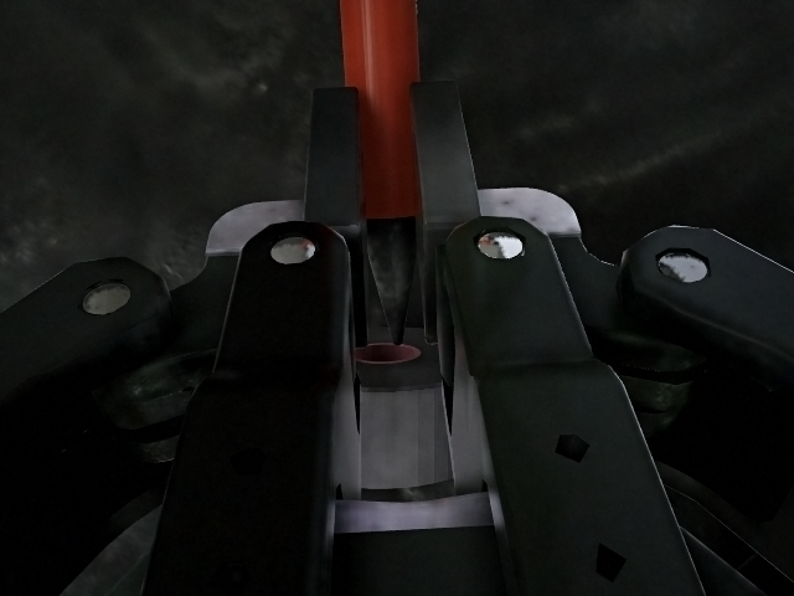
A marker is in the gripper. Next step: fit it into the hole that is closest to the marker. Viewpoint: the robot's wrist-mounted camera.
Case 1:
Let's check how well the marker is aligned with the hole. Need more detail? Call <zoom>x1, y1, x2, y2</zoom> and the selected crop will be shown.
<zoom>290, 140, 530, 380</zoom>
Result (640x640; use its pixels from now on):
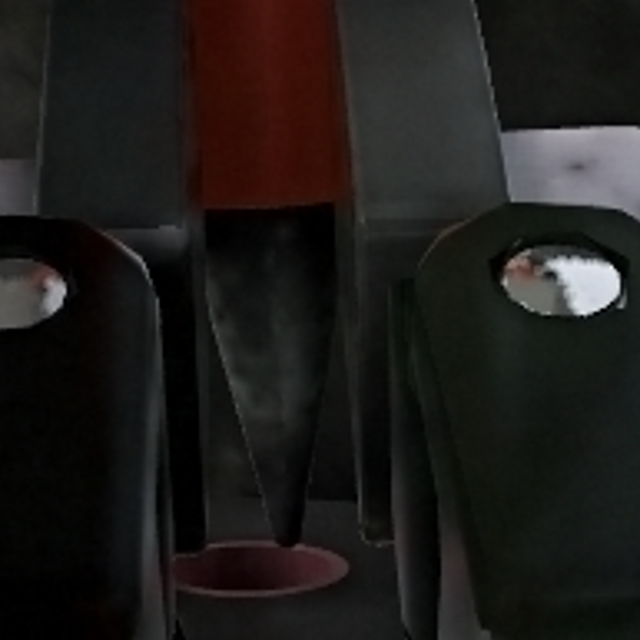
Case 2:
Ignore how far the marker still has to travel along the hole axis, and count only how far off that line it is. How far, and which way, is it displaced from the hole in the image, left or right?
2.6 mm right
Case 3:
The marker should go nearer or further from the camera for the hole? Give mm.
Further, 2.3 mm.
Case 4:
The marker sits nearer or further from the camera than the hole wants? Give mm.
Nearer, 2.3 mm.
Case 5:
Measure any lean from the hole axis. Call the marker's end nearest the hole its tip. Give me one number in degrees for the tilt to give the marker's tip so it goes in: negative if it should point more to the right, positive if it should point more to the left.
+3°
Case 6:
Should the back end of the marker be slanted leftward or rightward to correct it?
It should be slanted rightward.
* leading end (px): (288, 546)
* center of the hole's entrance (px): (248, 567)
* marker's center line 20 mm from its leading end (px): (269, 236)
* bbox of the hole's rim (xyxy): [164, 545, 331, 591]
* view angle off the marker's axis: 75 degrees
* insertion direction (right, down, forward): [0.01, 0.98, 0.20]
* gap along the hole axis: 2.0 mm
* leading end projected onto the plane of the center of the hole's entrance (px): (288, 576)
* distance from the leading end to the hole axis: 3.5 mm
